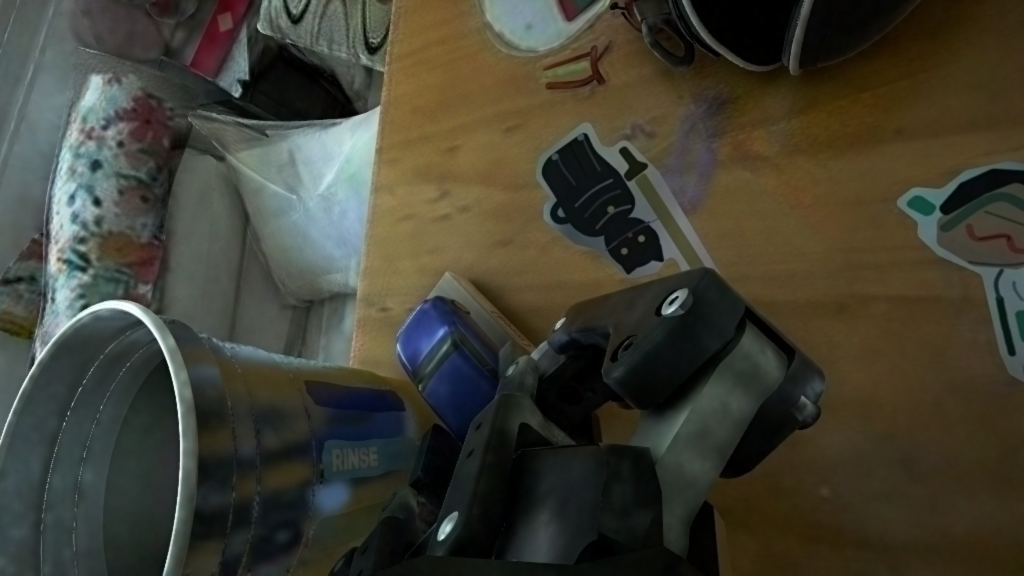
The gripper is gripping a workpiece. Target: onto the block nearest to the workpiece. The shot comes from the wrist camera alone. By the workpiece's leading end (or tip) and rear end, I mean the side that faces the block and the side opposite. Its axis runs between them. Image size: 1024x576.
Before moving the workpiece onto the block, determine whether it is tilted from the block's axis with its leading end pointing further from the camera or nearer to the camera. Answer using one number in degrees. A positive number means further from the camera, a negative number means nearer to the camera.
0

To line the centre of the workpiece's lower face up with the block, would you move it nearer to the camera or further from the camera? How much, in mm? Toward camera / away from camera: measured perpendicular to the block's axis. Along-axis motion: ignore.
Further, 2.8 mm

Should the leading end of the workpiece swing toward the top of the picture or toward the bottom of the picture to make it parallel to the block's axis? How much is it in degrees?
Down, 1°

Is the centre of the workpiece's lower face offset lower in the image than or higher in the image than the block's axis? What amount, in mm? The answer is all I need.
Lower, 9.8 mm

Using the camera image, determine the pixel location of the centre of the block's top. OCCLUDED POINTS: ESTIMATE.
(482, 349)

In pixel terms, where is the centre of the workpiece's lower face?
(474, 374)

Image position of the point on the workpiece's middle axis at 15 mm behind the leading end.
(451, 372)

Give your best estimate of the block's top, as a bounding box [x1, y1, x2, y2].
[413, 269, 568, 445]

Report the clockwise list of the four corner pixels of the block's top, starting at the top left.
(447, 269), (568, 393), (525, 445), (413, 314)

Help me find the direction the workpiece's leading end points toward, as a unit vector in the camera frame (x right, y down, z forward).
[0.48, 0.19, 0.86]

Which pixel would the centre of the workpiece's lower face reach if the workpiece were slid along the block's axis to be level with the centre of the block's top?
(484, 375)

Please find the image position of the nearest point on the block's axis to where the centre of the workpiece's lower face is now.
(473, 347)

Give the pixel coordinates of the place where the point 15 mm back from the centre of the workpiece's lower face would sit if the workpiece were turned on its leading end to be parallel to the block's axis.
(451, 372)
